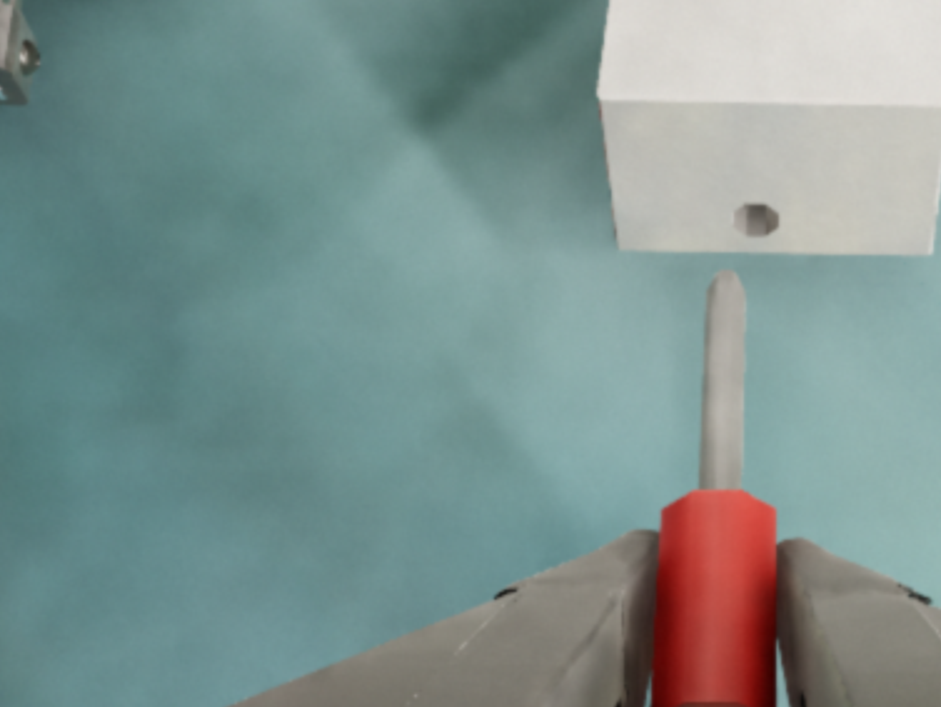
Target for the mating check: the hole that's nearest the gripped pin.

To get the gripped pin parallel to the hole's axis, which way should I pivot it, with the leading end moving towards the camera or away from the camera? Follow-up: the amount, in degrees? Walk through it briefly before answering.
Leading end at (726, 274)
50 mm back along its center line: (717, 612)
If it were straight, that would be at (709, 614)
The difference has a component of 1.9 px towards the camera
At about 4.44 px/mm, that's 1.9 / 4.44 = 0.4 mm
Its back end leans asin(0.4 / 50) = 0° that way
So: 0°
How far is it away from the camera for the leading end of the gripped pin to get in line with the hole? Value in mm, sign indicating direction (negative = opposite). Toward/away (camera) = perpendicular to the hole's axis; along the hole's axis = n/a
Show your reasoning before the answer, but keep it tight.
Leading end at (726, 274), hole at (755, 220)
Gap along the axis ≈ 12.7 mm
Pushed straight in, it lands at (729, 204)
Its miss has a component of 14.8 px towards the camera
Scale that way ≈ 5.19 px/mm
Offset = 14.8 / 5.19 = 2.9 mm
So: 2.9
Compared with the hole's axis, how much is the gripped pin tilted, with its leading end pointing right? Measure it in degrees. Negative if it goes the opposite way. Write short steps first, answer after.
Leading end at (726, 274)
50 mm back along its center line: (717, 612)
If it were straight, that would be at (709, 614)
The difference has a component of 7.7 px right
At about 9.14 px/mm, that's 7.7 / 9.14 = 0.8 mm
Its back end leans asin(0.8 / 50) = 1° that way, so its leading end points left
So: -1
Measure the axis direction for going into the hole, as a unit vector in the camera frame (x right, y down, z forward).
[0.00, -0.80, 0.60]
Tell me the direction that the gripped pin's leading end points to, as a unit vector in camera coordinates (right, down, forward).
[-0.02, -0.80, 0.60]
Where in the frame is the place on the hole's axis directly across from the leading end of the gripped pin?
(753, 290)
